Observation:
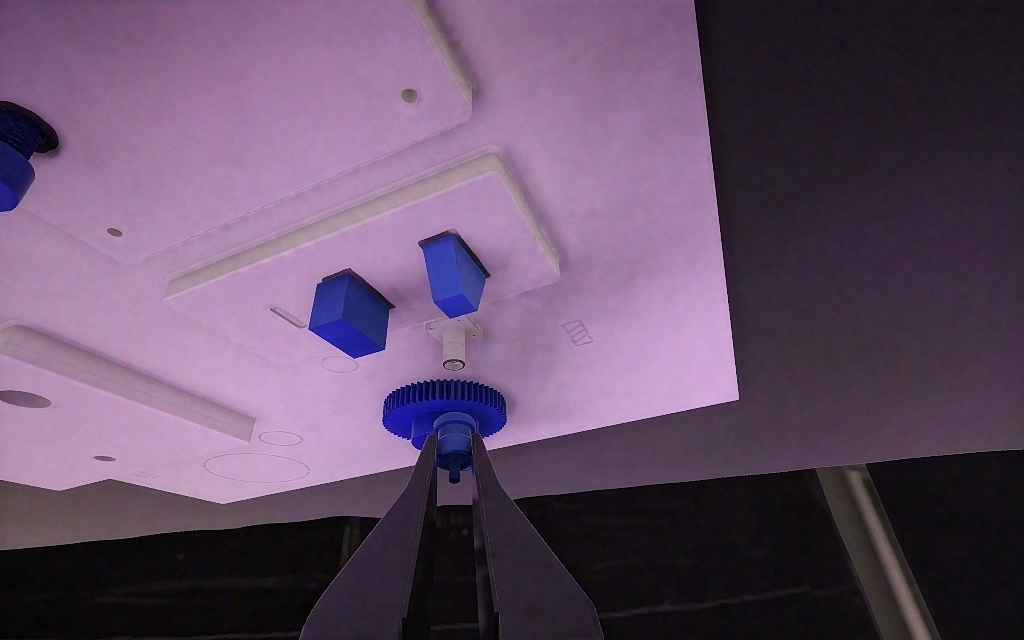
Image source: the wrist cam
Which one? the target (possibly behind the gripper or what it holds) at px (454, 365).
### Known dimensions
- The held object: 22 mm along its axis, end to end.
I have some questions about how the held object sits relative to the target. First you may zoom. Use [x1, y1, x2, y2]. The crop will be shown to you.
[320, 330, 530, 540]
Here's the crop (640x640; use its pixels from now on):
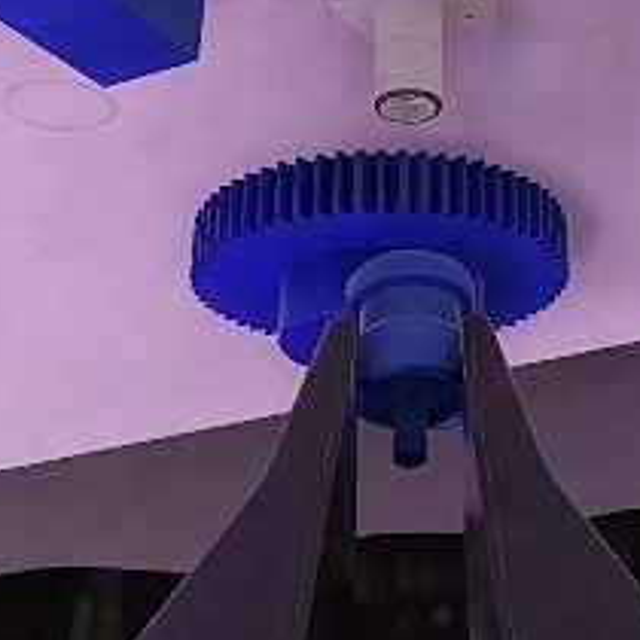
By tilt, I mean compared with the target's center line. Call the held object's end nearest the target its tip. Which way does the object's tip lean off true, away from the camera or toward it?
Away
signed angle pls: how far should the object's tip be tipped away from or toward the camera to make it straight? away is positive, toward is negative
-13°
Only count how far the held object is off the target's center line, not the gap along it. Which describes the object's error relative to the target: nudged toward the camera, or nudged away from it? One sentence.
It's nudged away from the camera.
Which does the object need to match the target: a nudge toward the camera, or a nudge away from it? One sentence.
It needs a nudge toward the camera.
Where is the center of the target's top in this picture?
(408, 109)
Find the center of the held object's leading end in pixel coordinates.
(410, 284)
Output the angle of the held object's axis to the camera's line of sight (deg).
56 degrees
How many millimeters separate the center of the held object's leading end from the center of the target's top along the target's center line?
21 mm
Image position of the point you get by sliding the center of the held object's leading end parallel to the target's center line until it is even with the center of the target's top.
(411, 122)
